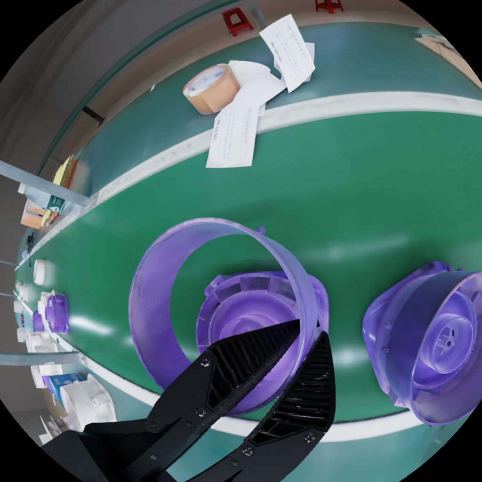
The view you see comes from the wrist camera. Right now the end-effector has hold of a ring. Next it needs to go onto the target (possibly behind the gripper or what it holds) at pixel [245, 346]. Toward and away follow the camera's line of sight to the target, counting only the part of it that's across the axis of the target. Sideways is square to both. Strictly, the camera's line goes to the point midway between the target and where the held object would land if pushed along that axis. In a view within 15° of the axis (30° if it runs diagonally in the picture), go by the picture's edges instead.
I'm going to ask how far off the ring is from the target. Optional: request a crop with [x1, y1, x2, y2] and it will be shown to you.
[140, 200, 400, 460]
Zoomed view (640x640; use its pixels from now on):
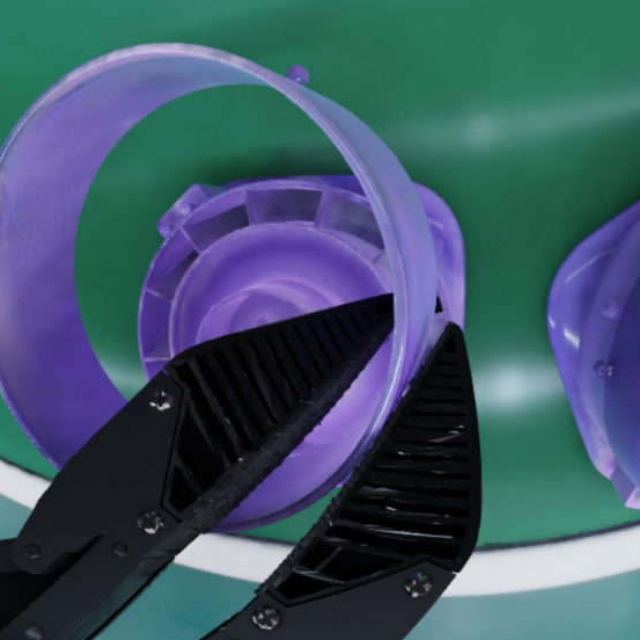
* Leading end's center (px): (223, 279)
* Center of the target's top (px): (259, 359)
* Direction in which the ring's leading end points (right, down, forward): [0.38, 0.21, 0.90]
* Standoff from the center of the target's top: 16.3 mm
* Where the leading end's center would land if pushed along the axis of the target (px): (244, 274)

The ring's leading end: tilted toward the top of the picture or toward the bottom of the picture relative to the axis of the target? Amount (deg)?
Up, 0.8 deg

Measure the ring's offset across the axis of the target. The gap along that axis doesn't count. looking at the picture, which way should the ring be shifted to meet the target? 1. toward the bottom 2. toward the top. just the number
1
